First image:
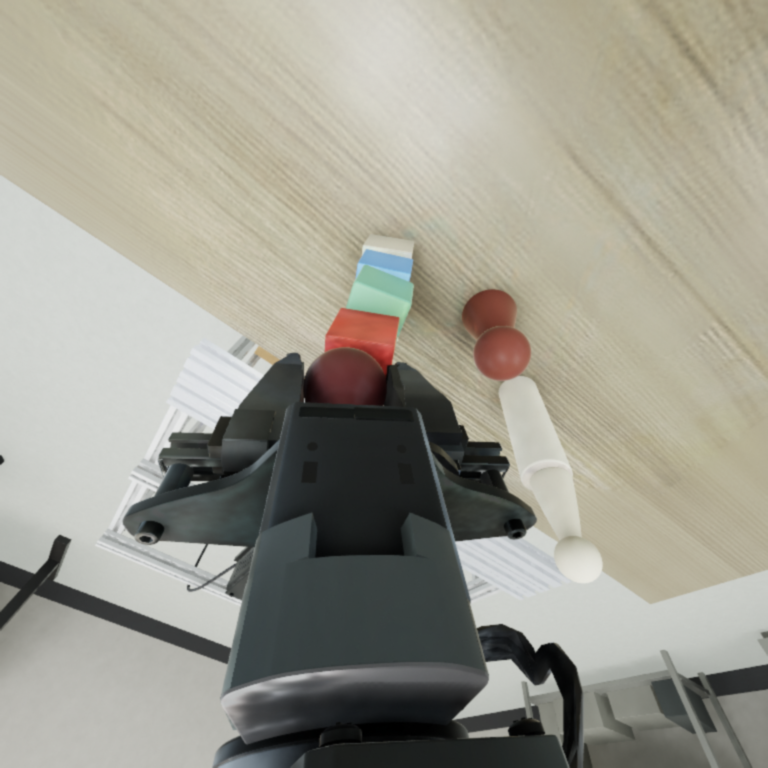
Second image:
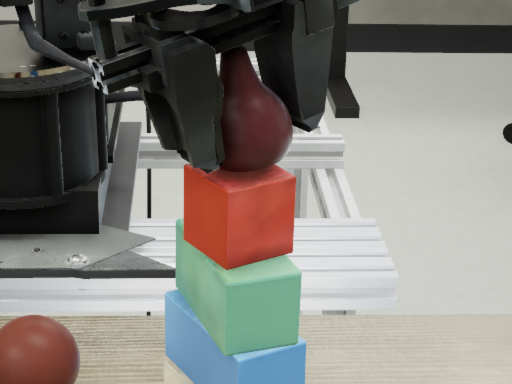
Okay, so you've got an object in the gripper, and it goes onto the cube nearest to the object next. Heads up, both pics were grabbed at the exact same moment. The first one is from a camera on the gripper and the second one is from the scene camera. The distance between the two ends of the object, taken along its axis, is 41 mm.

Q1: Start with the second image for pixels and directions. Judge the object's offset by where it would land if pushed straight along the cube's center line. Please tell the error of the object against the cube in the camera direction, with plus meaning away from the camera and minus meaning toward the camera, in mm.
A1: +2 mm
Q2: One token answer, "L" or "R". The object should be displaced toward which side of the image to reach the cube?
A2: L
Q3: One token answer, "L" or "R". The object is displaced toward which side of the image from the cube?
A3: R
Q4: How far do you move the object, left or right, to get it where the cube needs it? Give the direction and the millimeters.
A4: 3 mm left
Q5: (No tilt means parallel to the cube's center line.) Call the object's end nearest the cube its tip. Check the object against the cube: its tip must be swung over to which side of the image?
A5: Left
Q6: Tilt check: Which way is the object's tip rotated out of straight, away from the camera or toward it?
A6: The tip is rotated 6° away from the camera.
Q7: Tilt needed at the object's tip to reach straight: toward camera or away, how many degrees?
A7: Toward, 6°
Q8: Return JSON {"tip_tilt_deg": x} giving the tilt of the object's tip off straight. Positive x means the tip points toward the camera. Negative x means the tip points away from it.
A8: {"tip_tilt_deg": -6}
